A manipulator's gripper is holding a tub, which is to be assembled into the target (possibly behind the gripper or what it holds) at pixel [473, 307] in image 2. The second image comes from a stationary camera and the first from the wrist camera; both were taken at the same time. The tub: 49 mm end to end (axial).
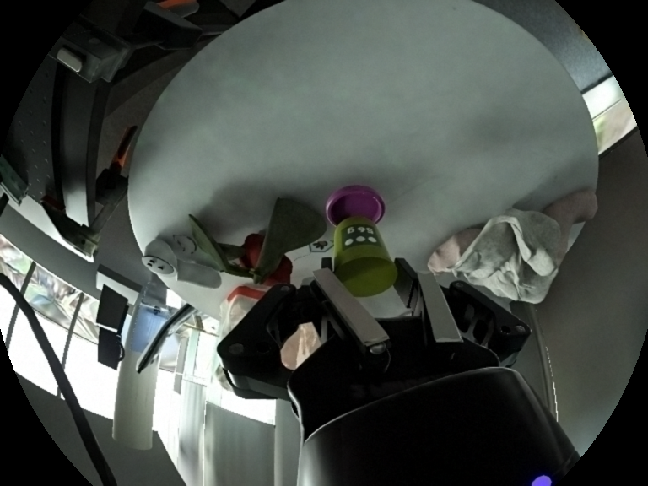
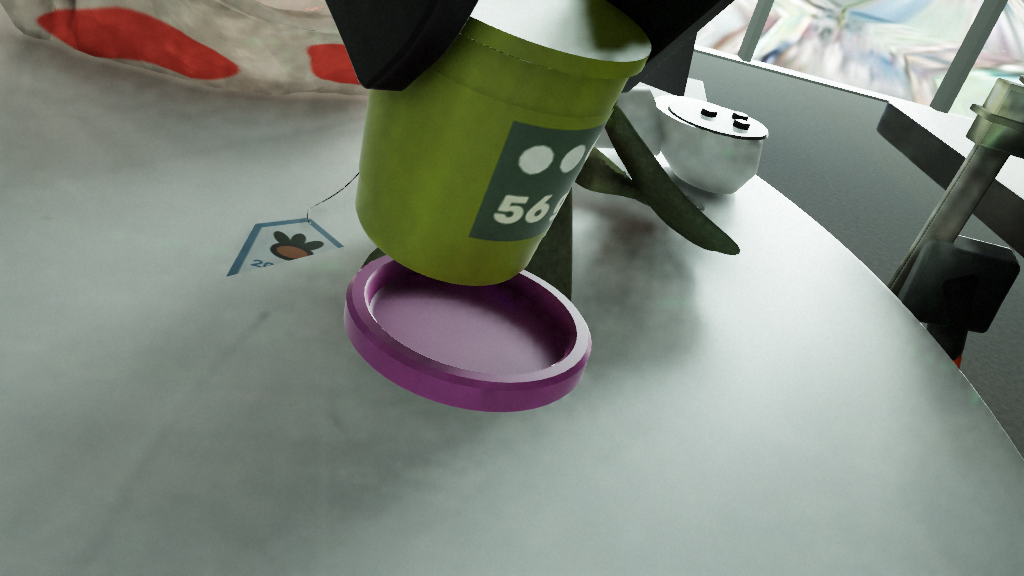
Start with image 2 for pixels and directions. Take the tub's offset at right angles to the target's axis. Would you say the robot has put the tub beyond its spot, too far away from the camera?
Yes
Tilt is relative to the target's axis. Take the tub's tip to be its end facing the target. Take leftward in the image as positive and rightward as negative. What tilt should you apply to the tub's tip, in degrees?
-6°
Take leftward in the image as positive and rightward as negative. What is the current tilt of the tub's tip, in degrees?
6°
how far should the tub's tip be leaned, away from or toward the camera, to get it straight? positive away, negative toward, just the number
-7°
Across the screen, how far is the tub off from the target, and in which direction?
9 mm to the left
